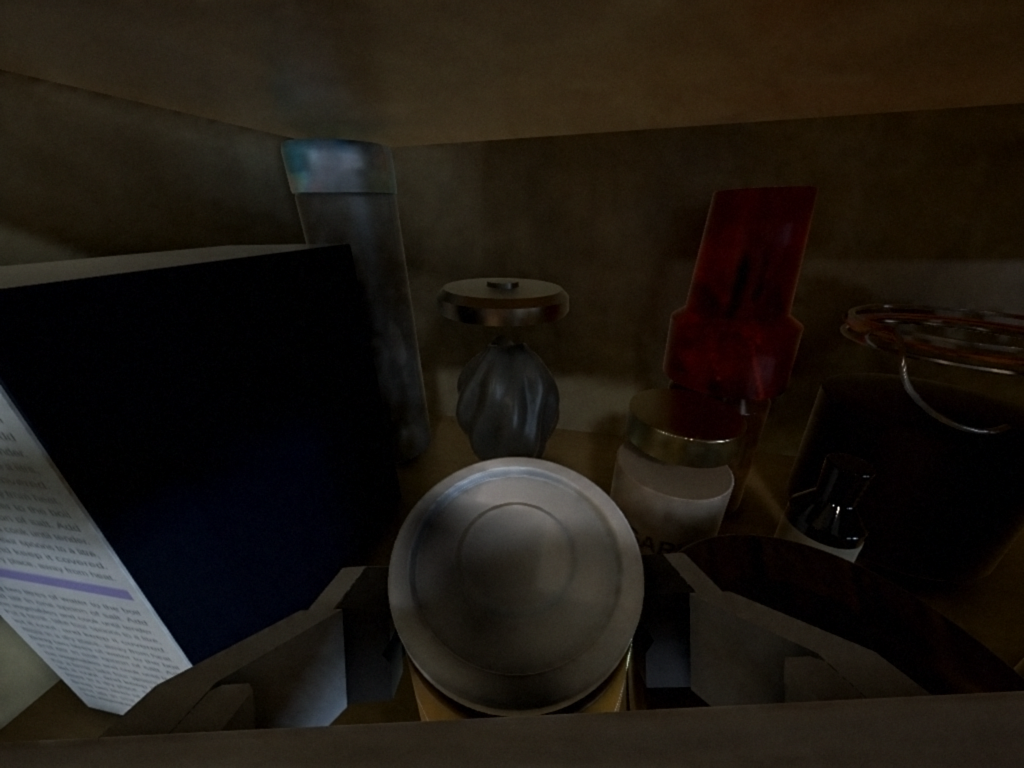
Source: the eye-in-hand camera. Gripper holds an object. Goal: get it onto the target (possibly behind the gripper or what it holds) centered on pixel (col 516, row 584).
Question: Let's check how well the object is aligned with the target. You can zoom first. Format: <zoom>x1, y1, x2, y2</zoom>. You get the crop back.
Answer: <zoom>230, 268, 730, 768</zoom>
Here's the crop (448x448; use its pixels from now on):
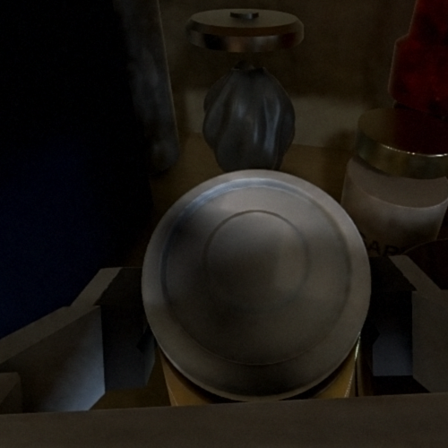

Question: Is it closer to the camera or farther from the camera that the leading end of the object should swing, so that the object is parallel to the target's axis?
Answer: closer

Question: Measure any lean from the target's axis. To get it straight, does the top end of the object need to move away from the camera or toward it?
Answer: Away

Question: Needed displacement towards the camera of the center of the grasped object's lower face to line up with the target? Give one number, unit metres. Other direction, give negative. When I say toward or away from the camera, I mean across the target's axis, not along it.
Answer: 0.0002

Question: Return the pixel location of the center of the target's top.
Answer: x=257, y=283

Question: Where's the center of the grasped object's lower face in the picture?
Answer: x=255, y=261

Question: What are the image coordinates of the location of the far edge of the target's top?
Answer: x=255, y=211

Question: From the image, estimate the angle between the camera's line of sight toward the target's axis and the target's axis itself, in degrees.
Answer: 36.6°

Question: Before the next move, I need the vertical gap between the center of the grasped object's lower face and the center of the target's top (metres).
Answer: 0.0074 m

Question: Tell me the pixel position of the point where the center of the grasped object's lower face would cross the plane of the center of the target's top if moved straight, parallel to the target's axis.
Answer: x=256, y=283
